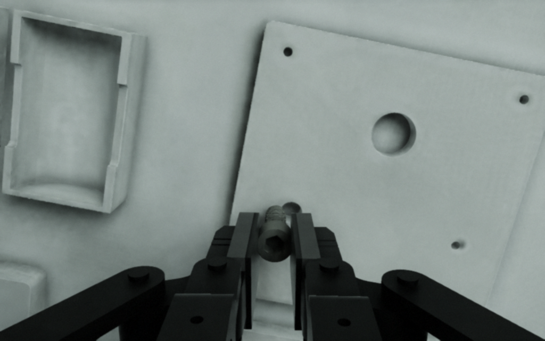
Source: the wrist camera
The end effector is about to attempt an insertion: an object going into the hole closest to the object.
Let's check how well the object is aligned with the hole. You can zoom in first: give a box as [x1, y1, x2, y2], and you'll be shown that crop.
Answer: [220, 160, 320, 260]
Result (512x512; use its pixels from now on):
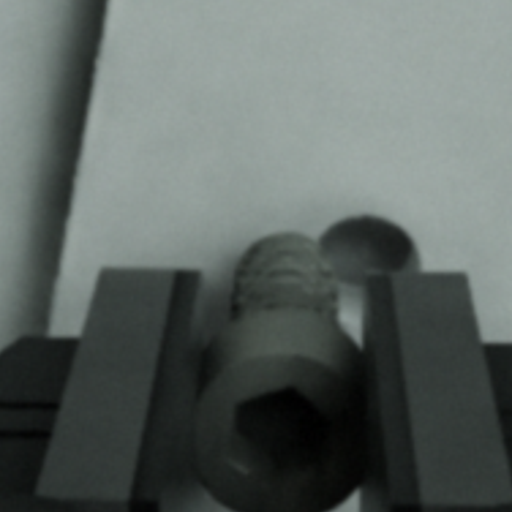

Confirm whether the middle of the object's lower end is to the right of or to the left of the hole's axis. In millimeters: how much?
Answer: left, 6.0 mm

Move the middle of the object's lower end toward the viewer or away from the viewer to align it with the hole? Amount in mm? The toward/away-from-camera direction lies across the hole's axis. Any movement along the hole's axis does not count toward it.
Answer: away, 0.6 mm

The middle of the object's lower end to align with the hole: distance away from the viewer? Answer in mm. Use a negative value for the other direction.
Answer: +0.6

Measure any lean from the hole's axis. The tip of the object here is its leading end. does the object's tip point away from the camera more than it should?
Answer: no

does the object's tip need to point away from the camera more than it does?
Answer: yes
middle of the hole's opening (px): (364, 270)
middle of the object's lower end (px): (286, 280)
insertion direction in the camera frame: [0.01, -0.23, 0.97]
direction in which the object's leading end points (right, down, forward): [0.02, -0.28, 0.96]
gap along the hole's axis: 3.2 mm
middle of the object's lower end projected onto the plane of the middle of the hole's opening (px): (286, 267)
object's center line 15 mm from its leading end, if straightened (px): (286, 349)
